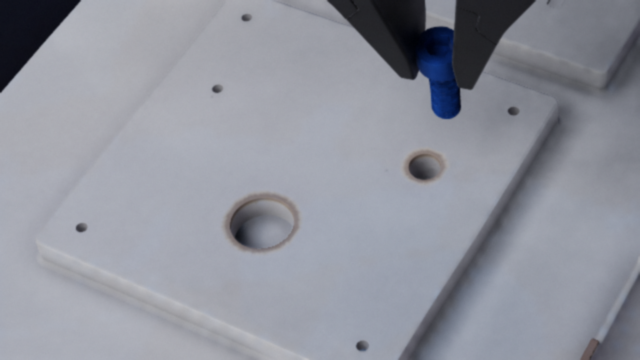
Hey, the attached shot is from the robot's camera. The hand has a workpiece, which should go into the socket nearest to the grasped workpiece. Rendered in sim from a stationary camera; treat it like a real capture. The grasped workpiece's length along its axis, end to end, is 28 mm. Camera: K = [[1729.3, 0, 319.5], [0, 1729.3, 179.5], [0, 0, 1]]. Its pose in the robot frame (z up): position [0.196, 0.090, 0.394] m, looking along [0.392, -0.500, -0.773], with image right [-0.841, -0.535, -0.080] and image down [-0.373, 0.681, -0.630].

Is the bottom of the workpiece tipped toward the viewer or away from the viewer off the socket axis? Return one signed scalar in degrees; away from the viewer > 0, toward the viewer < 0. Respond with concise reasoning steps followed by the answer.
If it were straight, the workpiece would be seen about 41° from end-on
It's seen about 35° from end-on
Its top leans 41 - 35 = 6° toward the viewer, so its bottom points away from the viewer
Answer: 6
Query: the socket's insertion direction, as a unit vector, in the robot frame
[0.00, 0.00, -1.00]
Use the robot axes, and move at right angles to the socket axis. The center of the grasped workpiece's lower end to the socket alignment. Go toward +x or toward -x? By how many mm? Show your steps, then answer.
Move to the right ≈ -6.7 mm, along [-0.85, -0.53, 0.00]
Move away from the viewer ≈ 2.3 mm, along [0.53, -0.85, 0.00]
x: -6.7 × -0.85 + 2.3 × 0.53 = 6.9 mm
Answer: 6.9 mm +x
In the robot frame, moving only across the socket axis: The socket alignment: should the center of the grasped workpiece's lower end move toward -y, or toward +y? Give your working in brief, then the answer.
Move to the right ≈ -6.7 mm, along [-0.85, -0.53, 0.00]
Move away from the viewer ≈ 2.3 mm, along [0.53, -0.85, 0.00]
y: -6.7 × -0.53 + 2.3 × -0.85 = 1.6 mm
Answer: +y
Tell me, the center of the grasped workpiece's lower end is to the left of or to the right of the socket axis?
Right
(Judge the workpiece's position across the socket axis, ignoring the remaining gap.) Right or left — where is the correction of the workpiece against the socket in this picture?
Left
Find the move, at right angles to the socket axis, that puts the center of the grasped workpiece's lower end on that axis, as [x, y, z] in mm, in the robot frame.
[6.9, 1.6, 0.0]
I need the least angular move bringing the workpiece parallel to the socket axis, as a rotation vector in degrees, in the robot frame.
[7, 1, 0]
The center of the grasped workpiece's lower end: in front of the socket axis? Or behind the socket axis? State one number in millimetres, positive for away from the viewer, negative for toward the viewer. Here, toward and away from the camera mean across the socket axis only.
-2.3
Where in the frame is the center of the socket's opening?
(424, 166)
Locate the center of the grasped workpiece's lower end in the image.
(446, 107)
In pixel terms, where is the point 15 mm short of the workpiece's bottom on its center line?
(442, 74)
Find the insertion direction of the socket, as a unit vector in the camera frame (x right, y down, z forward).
[0.08, 0.63, 0.77]
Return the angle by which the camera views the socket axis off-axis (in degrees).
40
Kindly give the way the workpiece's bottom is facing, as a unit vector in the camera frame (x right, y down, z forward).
[0.13, 0.54, 0.83]
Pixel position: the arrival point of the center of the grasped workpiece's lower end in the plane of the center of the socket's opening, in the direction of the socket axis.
(448, 171)
